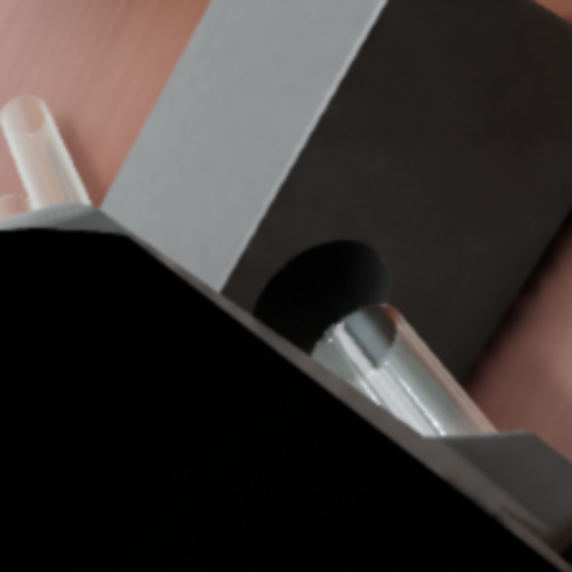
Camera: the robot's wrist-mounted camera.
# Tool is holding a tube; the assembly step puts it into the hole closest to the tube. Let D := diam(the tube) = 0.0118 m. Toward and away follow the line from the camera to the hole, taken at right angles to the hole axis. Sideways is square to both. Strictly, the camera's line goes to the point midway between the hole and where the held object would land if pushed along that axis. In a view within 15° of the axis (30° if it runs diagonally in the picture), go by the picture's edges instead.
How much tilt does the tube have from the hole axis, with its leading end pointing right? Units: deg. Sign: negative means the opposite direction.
0
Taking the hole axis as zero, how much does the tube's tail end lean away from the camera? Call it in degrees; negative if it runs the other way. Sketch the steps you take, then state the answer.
Leading end at x=355, y=346
10 mm back along its center line: x=405, y=411
If it were straight, that would be at x=400, y=405
The difference has a component of 9.2 px away from the camera
At about 6.21 px/mm, that's 9.2 / 6.21 = 1.5 mm
Its tail end leans asin(1.5 / 10) = 9° that way, so its leading end points toward the camera
=> 9
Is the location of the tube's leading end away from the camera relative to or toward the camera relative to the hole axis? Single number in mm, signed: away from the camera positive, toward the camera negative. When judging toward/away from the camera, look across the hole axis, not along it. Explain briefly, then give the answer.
Leading end at x=355, y=346, hole at x=324, y=307
Gap along the axis ≈ 2.2 mm
Pushed straight in, it lands at x=346, y=334
Its miss has a component of 35.2 px away from the camera
Scale that way ≈ 6.43 px/mm
Offset = 35.2 / 6.43 = 5.5 mm
=> 5.5
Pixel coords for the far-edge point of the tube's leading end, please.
x=372, y=369
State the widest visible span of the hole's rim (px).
156
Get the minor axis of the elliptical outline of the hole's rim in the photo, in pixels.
109
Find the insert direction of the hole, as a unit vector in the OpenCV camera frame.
[-0.47, -0.42, 0.77]
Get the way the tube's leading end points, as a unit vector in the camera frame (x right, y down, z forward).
[-0.53, -0.51, 0.67]
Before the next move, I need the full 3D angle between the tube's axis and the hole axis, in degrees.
9
